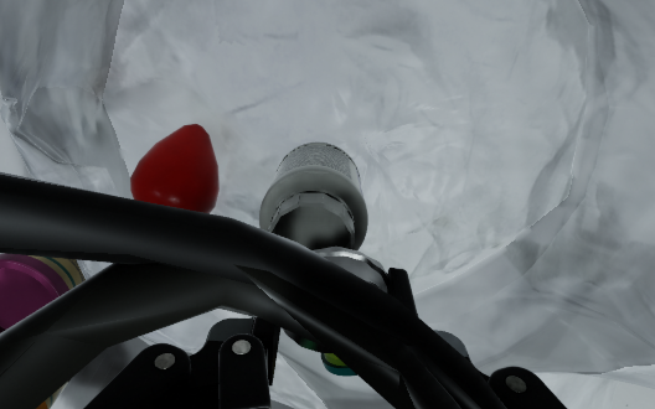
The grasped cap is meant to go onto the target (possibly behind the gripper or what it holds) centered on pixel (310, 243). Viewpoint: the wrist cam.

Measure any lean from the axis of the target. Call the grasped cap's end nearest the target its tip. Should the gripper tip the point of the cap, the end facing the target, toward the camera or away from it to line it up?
Away from it
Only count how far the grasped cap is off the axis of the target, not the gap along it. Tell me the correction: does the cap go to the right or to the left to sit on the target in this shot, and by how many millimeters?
To the left, 9.8 millimeters
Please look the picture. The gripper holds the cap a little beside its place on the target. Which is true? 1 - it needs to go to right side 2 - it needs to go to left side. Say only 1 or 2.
2
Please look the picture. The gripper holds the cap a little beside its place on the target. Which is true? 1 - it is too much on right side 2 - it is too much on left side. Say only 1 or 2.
1
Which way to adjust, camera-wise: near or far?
Near.
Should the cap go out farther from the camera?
No
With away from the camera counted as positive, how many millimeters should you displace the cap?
-12.2 mm
